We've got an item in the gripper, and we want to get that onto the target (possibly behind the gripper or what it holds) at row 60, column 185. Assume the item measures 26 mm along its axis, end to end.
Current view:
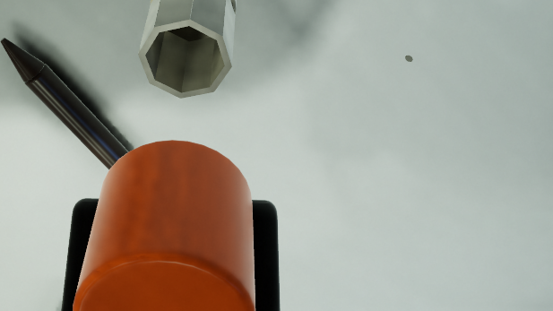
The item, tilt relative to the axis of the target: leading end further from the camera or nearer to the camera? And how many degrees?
Further, 5°
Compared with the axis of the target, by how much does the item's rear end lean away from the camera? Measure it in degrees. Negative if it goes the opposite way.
-5
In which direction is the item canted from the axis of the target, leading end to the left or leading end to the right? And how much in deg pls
Left, 1°
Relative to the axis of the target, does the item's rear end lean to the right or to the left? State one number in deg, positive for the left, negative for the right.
-1
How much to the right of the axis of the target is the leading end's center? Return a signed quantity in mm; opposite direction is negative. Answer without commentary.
2.3
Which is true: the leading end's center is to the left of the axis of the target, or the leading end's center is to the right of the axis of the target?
Right
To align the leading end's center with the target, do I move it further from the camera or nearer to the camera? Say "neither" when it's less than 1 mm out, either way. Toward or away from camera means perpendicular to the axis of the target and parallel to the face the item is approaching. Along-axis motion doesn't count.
neither
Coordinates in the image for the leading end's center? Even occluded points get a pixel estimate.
(176, 199)
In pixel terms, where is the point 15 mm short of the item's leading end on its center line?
(169, 264)
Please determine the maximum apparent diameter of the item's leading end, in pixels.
150 px
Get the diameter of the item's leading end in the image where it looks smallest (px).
118 px
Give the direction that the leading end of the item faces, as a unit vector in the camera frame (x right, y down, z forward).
[0.03, -0.53, 0.85]
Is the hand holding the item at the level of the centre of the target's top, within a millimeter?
No
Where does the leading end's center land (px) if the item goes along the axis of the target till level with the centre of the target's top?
(196, 63)
